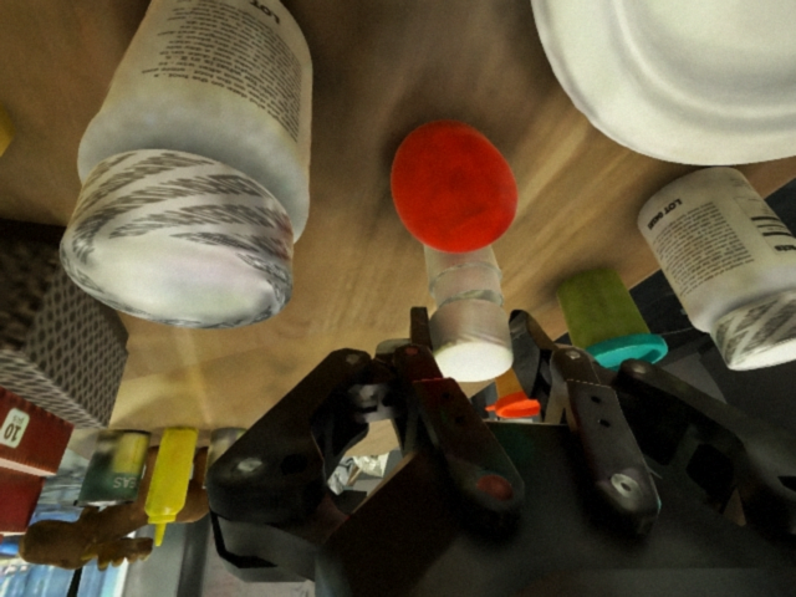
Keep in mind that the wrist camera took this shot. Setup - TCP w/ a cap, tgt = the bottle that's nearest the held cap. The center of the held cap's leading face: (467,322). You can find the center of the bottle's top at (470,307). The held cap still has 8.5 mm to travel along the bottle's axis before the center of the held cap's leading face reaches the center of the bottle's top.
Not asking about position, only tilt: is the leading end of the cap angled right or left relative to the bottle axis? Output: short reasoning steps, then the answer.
Leading end at (467,322)
20 mm back along its center line: (472,365)
If it were straight, that would be at (477,367)
The difference has a component of 4.1 px left
At about 2.57 px/mm, that's 4.1 / 2.57 = 1.6 mm
Its tail end leans asin(1.6 / 20) = 5° that way, so its leading end points right
Answer: right
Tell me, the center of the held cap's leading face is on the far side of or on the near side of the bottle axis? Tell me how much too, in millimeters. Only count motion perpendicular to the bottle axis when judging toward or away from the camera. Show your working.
Leading end at (467,322), bottle at (470,307)
Gap along the axis ≈ 8.5 mm
Pushed straight on, it lands at (463,305)
Its miss has a component of 3.4 px to the near side
Scale that way ≈ 1.08 px/mm
Offset = 3.4 / 1.08 = 3.1 mm
Answer: near side, 3.1 mm
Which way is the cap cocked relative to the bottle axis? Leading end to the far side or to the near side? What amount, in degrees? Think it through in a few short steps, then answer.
Leading end at (467,322)
20 mm back along its center line: (472,365)
If it were straight, that would be at (477,367)
The difference has a component of 2.6 px to the near side
At about 0.87 px/mm, that's 2.6 / 0.87 = 3.0 mm
Its tail end leans asin(3.0 / 20) = 9° that way, so its leading end points to the far side
Answer: far side, 9°
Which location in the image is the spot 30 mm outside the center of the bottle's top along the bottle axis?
(484,372)
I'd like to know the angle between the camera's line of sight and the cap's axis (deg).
56°
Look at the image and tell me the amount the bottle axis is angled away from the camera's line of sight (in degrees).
62°
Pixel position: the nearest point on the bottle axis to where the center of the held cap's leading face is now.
(474,324)
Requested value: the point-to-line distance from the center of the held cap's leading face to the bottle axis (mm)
4.0 mm
